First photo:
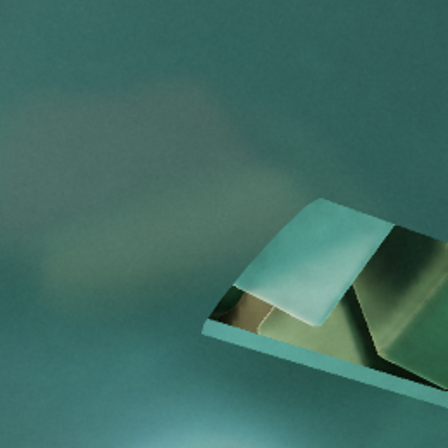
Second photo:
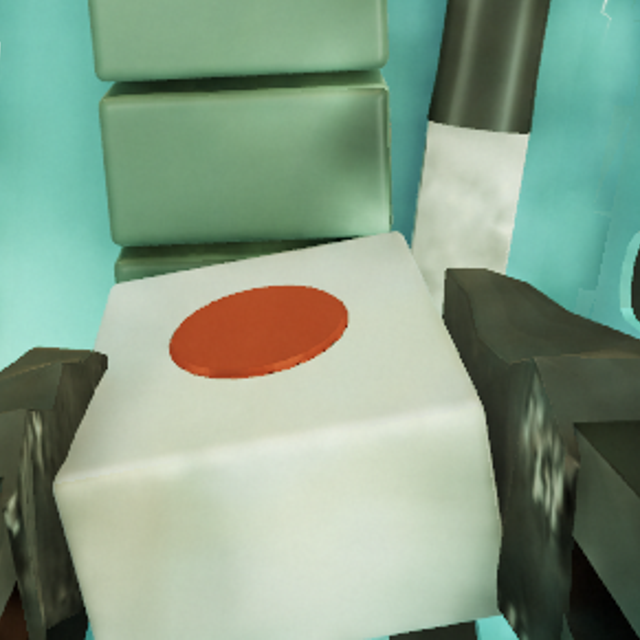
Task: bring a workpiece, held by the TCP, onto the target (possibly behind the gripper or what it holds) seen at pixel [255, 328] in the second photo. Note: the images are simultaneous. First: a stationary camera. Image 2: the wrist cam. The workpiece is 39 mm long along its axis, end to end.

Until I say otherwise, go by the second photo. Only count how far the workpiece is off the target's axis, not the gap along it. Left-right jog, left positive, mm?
1.8 mm

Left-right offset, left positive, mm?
-1.8 mm

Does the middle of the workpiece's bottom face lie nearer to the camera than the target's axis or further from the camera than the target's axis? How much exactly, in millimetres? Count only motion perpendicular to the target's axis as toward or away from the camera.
3.1 mm nearer

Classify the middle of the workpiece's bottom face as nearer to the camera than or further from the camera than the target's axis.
Nearer

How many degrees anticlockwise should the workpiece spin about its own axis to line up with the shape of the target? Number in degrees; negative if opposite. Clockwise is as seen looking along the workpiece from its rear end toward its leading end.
-8

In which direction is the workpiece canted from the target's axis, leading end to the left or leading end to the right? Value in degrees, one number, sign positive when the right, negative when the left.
-3

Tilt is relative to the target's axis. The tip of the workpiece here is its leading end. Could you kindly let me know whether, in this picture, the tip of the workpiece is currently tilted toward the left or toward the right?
The tip is tilted toward the left.

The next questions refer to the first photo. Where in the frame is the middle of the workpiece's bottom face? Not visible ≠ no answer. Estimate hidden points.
x=336, y=226

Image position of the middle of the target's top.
x=391, y=237

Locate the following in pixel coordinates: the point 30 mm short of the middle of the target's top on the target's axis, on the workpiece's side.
x=208, y=146

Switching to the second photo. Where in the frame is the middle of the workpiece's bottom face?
x=270, y=331

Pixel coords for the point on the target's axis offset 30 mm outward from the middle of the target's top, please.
x=246, y=469

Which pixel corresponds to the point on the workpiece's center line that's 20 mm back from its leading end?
x=277, y=423

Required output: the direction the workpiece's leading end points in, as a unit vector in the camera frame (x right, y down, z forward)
[-0.02, -0.24, 0.97]

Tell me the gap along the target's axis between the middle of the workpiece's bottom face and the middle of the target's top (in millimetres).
6.7

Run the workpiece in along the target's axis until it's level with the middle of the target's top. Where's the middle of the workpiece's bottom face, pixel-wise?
x=271, y=307

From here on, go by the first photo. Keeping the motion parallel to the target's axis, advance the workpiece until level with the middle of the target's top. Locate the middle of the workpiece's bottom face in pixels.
x=376, y=246

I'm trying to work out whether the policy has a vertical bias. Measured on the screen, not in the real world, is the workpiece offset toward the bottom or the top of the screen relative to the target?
Bottom
